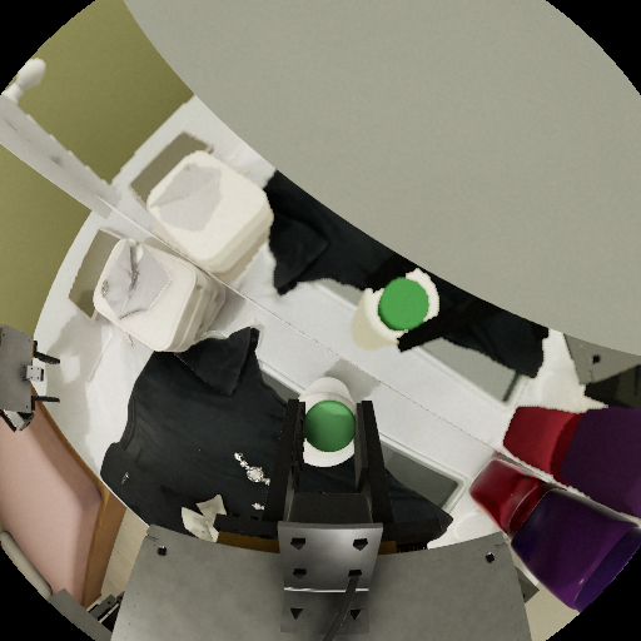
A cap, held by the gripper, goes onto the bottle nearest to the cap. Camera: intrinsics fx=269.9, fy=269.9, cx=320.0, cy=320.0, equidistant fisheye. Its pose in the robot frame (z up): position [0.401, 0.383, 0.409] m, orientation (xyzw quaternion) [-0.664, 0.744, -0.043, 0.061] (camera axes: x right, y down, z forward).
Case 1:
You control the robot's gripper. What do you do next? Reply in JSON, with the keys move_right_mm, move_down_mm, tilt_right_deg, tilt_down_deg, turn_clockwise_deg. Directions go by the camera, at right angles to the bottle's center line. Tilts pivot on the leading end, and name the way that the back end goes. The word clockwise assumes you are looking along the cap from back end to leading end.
{"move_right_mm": -4.7, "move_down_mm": 16.2, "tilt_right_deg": 0, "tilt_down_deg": 6, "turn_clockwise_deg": 0}
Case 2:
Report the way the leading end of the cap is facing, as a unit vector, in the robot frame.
[-0.10, 0.01, -0.99]
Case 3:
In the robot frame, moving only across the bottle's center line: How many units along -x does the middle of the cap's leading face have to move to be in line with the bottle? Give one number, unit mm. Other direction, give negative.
16
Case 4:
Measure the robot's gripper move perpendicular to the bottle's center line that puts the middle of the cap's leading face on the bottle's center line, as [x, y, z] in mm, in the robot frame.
[-15.6, 6.5, 0.0]
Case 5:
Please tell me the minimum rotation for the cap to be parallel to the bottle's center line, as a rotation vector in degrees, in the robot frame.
[-1, -6, 0]
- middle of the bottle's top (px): (323,436)
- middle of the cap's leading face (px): (329,421)
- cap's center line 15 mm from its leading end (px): (329,424)
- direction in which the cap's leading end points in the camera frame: [0.03, 0.25, 0.97]
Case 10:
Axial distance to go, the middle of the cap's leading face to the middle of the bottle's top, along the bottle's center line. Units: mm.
Can't tell exactly from this far: probably 15 to 37 mm. A closer look would settle it.
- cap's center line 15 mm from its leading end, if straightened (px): (329,427)
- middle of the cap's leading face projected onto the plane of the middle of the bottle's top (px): (329,416)
